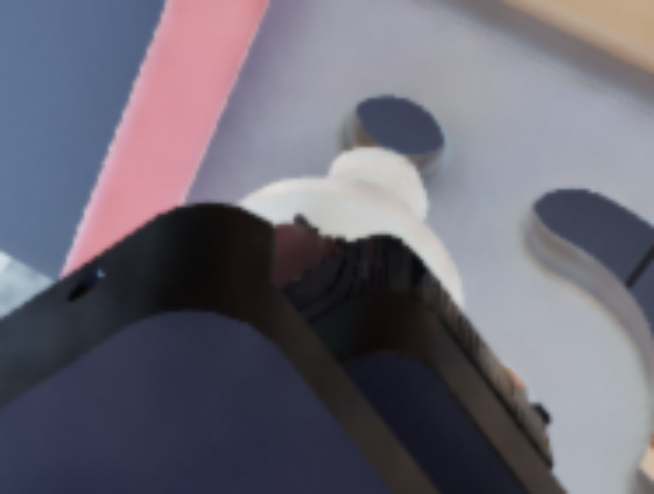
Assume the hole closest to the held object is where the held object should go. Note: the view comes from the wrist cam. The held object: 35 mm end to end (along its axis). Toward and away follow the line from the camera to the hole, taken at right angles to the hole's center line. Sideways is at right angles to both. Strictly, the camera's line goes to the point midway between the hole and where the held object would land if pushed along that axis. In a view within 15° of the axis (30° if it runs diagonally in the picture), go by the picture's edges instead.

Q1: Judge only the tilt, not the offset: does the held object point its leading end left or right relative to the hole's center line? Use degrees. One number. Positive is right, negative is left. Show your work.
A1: Leading end at (378, 181)
10 mm back along its center line: (359, 223)
If it were straight, that would be at (361, 223)
The difference has a component of 0.9 px left
At about 7.21 px/mm, that's 0.9 / 7.21 = 0.1 mm
Its tail end leans asin(0.1 / 10) = 1° that way, so its leading end points right
Answer: 1
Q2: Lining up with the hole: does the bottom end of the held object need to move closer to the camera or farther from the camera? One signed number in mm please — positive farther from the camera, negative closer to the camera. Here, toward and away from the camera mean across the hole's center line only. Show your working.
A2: Leading end at (378, 181), hole at (392, 143)
Gap along the axis ≈ 3.6 mm
Pushed straight in, it lands at (384, 167)
Its miss has a component of 25.8 px farther from the camera
Scale that way ≈ 5.61 px/mm
Offset = 25.8 / 5.61 = 4.6 mm
Answer: -4.6
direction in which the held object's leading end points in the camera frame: [0.20, -0.39, 0.90]
